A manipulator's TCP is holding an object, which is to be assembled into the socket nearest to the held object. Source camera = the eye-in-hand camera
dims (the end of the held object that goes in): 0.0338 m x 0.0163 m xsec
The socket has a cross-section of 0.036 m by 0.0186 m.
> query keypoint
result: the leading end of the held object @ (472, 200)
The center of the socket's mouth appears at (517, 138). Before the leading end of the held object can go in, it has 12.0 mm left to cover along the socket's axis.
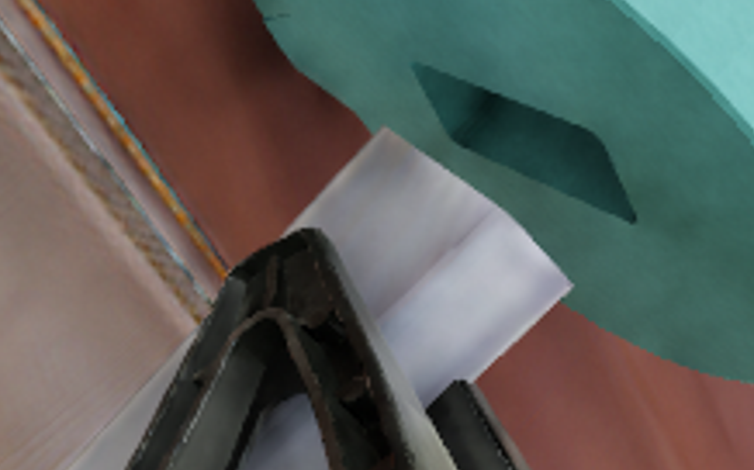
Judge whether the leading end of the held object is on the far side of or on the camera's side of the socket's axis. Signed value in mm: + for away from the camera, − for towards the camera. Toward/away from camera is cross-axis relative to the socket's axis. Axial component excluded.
-2.5

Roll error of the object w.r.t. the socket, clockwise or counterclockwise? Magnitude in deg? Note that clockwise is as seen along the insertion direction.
Counterclockwise, 9 degrees

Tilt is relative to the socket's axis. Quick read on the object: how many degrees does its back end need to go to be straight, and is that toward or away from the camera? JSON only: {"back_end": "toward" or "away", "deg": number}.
{"back_end": "toward", "deg": 13}

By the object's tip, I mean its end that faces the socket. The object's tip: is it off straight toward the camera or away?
Toward, by 13°.
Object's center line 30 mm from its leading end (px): (315, 375)
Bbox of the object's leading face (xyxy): [378, 121, 579, 291]
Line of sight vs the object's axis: 84 degrees
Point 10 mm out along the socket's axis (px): (472, 190)
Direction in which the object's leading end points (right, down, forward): [0.69, -0.70, 0.18]
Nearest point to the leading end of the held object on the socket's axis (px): (463, 200)
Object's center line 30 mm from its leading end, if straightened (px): (319, 375)
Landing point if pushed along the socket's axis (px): (527, 137)
